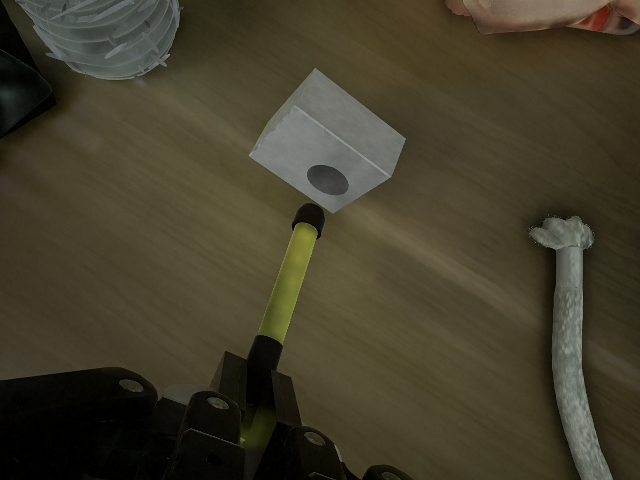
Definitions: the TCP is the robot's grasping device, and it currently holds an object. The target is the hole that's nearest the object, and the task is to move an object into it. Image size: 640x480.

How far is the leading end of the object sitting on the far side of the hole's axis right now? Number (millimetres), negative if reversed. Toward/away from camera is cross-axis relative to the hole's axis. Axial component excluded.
-3.3
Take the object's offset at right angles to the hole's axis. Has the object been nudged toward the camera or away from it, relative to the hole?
Toward it
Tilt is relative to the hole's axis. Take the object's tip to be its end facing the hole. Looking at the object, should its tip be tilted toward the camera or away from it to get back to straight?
toward
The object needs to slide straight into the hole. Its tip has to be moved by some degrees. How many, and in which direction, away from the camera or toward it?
4.4 degrees, toward the camera.
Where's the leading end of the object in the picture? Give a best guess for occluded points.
(312, 212)
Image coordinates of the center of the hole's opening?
(327, 180)
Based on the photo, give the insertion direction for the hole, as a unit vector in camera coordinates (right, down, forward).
[0.35, -0.80, 0.48]
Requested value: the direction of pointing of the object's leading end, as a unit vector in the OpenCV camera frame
[0.32, -0.77, 0.55]
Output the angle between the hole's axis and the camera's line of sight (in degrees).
54.8°
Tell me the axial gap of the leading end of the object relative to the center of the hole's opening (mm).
18.4 mm
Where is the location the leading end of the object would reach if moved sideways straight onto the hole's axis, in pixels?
(311, 216)
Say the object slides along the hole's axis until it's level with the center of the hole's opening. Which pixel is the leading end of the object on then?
(329, 175)
